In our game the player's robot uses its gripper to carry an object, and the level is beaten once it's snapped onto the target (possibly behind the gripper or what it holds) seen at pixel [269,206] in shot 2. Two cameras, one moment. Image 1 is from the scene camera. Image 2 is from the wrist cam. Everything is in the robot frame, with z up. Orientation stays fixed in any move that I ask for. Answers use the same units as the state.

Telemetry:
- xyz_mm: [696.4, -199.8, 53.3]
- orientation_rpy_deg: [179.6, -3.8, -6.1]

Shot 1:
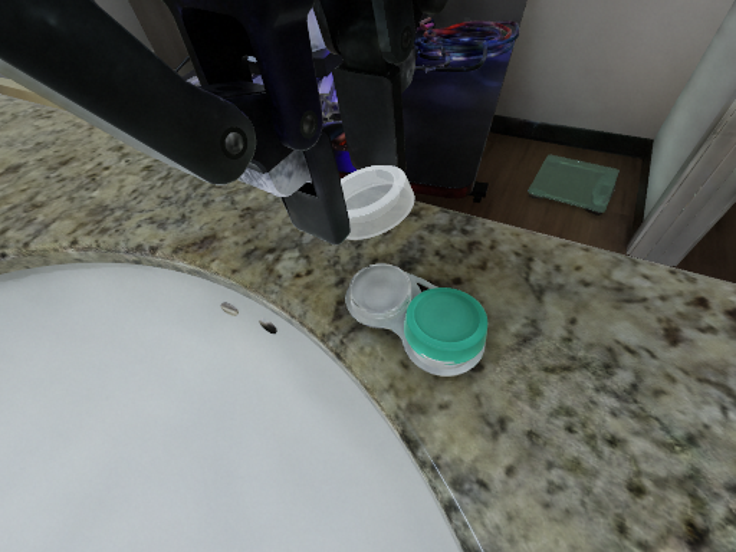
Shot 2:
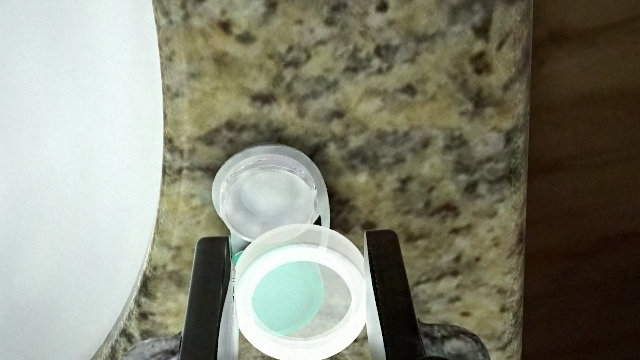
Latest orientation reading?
[179.6, -3.8, -6.1]

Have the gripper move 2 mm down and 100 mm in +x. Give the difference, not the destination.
[100.0, 0.0, -2.0]

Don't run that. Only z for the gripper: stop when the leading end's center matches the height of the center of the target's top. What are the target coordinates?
[696.4, -199.8, 16.4]
